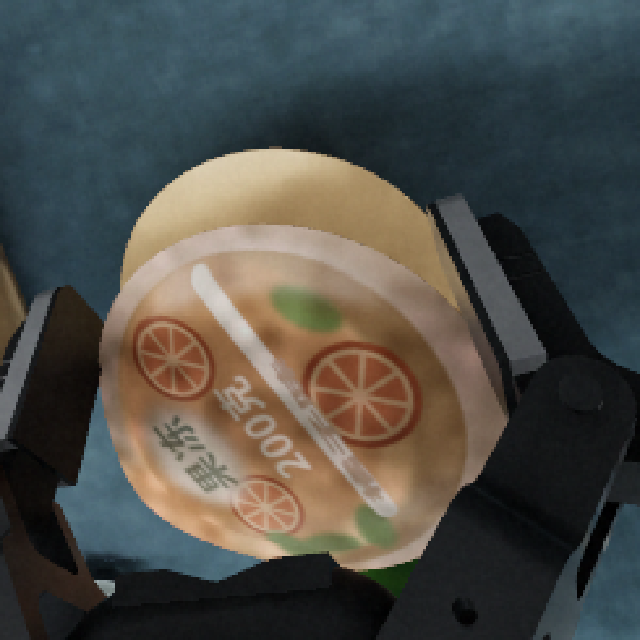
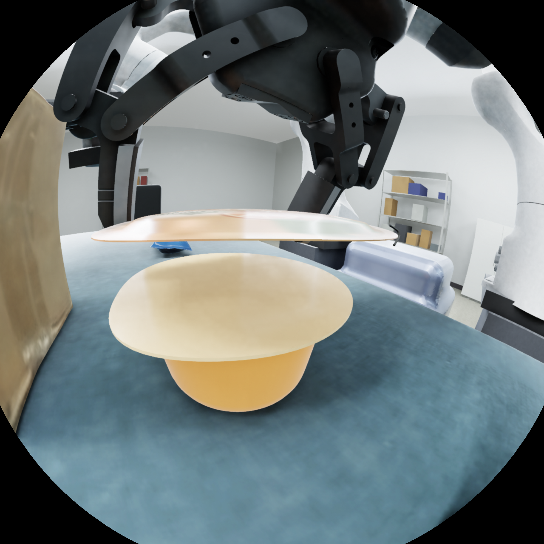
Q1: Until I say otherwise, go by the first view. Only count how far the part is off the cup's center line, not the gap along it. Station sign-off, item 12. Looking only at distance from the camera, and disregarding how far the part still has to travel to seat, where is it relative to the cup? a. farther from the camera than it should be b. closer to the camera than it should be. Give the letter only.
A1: a

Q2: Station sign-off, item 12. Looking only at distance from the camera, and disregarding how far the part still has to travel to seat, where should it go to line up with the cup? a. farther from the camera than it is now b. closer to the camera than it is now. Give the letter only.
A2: b

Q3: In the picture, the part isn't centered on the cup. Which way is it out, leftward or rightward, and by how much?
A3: Rightward, 6.2 mm

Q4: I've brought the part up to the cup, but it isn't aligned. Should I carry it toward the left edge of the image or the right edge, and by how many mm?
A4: The left edge, 6.2 mm

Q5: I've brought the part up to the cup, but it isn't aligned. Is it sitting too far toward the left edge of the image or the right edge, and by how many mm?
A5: The right edge, 6.2 mm
